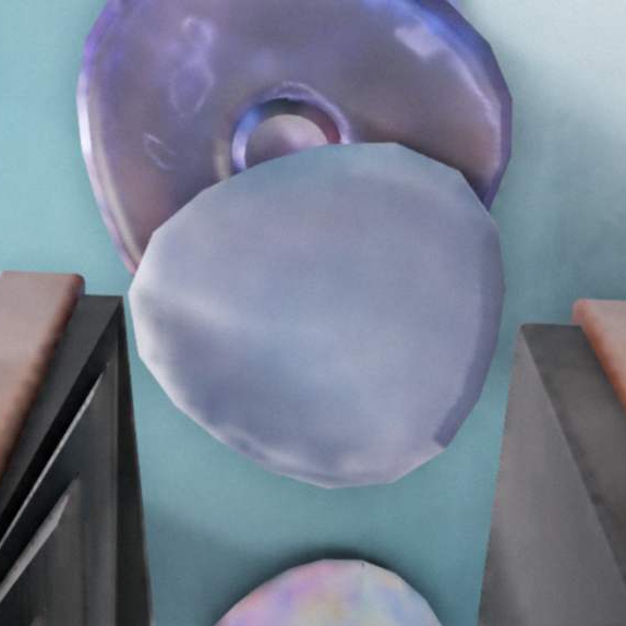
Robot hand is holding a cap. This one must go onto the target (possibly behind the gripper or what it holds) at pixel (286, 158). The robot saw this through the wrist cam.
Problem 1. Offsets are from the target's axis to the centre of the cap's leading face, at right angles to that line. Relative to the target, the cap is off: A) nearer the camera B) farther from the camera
B
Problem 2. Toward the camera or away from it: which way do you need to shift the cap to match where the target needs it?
Toward
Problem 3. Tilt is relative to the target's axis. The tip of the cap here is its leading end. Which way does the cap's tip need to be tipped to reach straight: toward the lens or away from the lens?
Toward the lens, by 1.6°.
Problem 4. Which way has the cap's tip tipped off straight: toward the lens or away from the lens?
Away from the lens, by 1.6°.
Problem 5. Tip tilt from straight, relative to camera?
1.6° away from the camera.
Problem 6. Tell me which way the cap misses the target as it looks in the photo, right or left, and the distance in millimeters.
Right, 1.9 millimeters
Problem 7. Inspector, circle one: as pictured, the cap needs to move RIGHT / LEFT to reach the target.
Left
